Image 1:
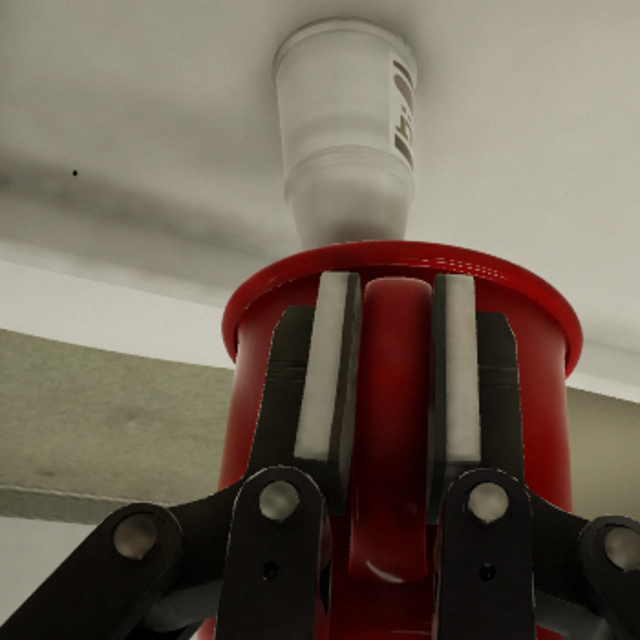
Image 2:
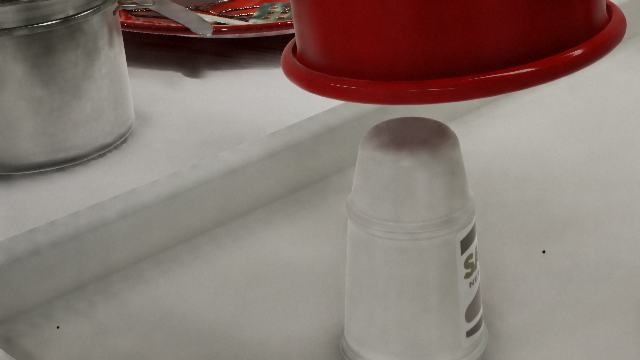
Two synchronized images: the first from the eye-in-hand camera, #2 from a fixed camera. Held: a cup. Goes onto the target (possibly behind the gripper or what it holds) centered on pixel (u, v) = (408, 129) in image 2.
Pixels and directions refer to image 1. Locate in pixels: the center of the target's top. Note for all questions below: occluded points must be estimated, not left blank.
(352, 262)

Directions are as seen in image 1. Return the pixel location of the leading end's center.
(402, 337)

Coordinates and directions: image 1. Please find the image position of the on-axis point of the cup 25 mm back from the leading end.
(398, 426)

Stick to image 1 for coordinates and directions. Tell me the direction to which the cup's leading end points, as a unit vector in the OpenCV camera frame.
[0.03, -0.86, 0.52]

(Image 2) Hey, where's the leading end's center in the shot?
(450, 49)

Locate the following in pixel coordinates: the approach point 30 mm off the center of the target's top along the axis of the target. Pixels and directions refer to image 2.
(405, 27)

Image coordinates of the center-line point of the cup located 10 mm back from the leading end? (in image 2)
(446, 13)

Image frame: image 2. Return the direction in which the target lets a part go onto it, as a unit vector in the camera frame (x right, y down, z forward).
[0.06, 0.90, 0.43]

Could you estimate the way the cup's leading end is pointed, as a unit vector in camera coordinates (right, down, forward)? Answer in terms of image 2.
[0.15, 0.91, 0.38]

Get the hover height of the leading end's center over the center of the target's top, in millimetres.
24 mm

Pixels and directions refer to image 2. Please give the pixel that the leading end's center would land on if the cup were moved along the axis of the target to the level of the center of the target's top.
(452, 131)

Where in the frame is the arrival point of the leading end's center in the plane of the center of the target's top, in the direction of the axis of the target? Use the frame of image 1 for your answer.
(397, 260)

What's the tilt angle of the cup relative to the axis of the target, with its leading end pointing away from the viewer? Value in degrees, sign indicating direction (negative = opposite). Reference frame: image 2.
-2

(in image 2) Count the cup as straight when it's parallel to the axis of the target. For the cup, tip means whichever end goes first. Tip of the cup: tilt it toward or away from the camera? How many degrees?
Away, 2°

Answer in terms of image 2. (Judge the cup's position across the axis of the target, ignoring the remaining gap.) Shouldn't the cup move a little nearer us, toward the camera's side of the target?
No

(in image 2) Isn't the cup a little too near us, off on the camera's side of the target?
Yes

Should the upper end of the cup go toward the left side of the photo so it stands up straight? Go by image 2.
No
